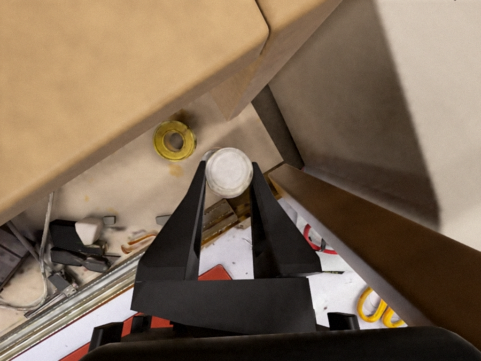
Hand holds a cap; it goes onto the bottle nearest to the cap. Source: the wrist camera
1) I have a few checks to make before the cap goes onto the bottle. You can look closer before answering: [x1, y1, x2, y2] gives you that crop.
[180, 140, 280, 240]
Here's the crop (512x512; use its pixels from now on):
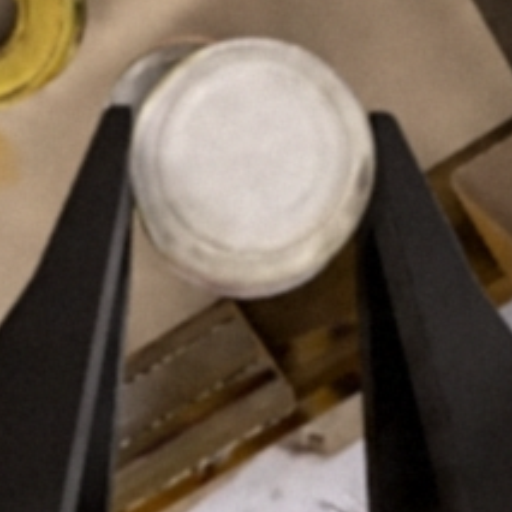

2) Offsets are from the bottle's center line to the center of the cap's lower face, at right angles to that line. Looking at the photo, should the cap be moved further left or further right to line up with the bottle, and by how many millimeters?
Further left, 8.2 mm

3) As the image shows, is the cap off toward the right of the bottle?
Yes

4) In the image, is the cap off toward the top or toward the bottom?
Bottom

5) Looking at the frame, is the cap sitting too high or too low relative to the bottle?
Too low

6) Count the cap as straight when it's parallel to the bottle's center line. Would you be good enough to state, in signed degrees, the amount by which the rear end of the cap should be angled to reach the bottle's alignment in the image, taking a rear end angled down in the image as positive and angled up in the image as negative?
+22.8°

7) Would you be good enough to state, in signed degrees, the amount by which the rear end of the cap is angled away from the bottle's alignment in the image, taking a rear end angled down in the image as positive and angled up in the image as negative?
-22.8°
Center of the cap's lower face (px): [248, 179]
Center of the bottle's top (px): [189, 144]
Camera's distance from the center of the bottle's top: 15.5 cm

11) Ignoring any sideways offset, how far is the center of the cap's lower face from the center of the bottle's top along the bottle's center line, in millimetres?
Unclear from nearly end-on: probably 1 to 17 mm. A side view would help.
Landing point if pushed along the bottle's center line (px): [246, 169]
